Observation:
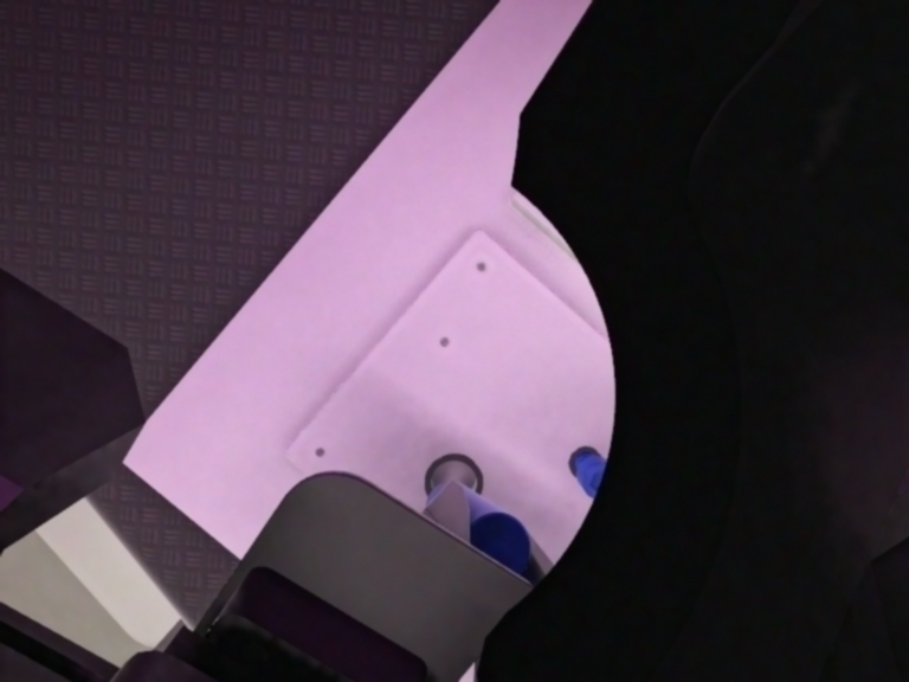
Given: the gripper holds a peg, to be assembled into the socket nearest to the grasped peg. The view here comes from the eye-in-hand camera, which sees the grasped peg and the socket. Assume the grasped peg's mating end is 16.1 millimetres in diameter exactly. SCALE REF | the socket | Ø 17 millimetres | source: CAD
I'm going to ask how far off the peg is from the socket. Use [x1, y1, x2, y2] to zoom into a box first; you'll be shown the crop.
[310, 370, 600, 660]
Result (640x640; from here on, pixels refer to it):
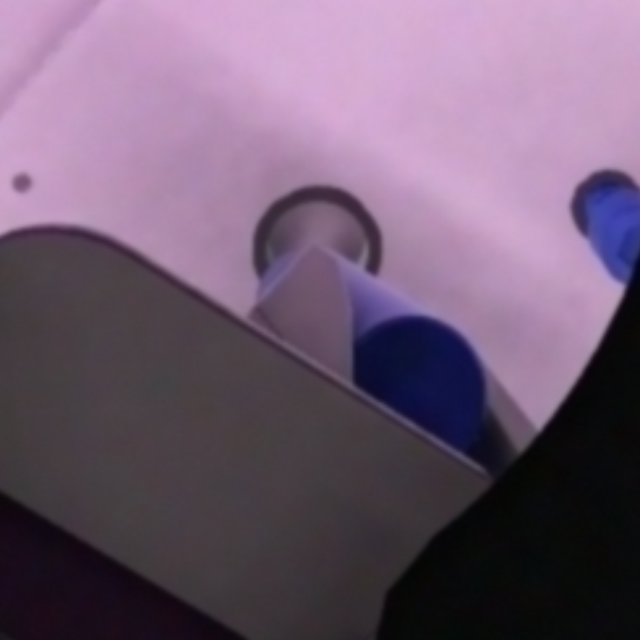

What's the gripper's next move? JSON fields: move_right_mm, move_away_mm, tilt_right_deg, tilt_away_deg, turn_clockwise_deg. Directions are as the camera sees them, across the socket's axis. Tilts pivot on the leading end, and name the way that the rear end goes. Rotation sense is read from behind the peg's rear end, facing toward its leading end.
{"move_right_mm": 1.1, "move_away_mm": 1.1, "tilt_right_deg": -12, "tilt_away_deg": 12, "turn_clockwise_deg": 0}
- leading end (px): [309, 302]
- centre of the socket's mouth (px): [317, 251]
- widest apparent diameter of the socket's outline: 102 px
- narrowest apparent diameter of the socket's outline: 99 px
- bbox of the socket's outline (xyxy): [266, 201, 368, 301]
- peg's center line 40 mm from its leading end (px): [384, 374]
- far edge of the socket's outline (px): [316, 301]
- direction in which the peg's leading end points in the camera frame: [-0.21, 0.15, 0.97]
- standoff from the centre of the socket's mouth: 23.4 mm
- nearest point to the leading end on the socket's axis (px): [317, 310]
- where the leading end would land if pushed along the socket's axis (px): [310, 244]
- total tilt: 17 degrees
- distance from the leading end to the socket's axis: 1.6 mm
